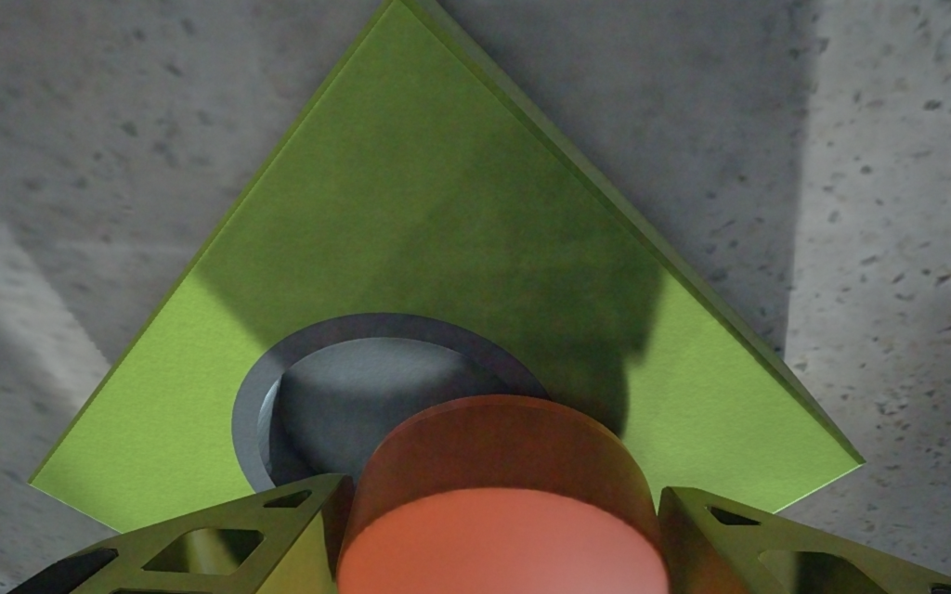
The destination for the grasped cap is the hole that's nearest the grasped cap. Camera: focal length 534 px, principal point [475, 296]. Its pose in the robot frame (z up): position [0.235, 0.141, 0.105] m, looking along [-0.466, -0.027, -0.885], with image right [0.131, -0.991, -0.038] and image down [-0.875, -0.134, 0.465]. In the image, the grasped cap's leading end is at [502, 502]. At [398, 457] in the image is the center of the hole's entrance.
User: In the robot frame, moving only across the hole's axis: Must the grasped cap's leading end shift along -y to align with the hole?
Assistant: No
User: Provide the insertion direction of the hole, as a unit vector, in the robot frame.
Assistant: [0.00, 0.00, -1.00]
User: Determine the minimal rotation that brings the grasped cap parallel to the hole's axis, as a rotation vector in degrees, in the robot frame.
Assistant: [0, 2, 0]
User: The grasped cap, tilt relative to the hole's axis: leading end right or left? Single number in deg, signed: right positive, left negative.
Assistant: 0
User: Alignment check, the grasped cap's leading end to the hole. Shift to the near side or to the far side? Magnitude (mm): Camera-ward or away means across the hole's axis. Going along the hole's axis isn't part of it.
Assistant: Near side, 3.6 mm
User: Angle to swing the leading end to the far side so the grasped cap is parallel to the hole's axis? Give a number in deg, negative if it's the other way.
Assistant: +1
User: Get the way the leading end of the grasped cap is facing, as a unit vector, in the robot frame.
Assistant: [0.03, -0.01, -1.00]
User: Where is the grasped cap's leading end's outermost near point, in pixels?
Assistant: [521, 394]
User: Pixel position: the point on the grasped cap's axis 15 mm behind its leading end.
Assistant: [501, 581]
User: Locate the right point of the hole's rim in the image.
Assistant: [538, 471]
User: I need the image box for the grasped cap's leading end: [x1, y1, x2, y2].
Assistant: [364, 393, 643, 586]
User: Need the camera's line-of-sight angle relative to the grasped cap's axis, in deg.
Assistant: 50°
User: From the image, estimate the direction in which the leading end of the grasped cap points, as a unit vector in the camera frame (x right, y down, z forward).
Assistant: [0.05, -0.49, 0.87]
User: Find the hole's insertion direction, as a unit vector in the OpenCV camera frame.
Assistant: [0.04, -0.46, 0.88]
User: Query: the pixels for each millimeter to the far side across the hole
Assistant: 4.0
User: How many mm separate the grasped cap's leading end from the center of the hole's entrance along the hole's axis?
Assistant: 4.8 mm
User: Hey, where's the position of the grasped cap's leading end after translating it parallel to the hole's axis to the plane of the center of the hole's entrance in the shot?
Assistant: [501, 481]
